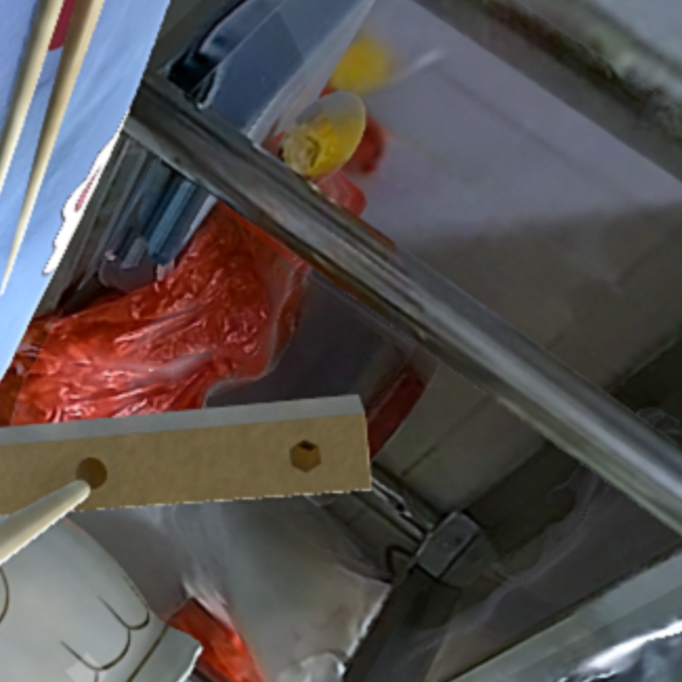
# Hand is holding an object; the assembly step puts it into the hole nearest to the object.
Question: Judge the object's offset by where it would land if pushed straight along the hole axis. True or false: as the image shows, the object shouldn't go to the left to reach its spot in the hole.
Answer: False
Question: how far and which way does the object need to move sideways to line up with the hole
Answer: 3.3 mm left
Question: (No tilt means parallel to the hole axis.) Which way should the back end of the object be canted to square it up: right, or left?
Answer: It should be canted right.
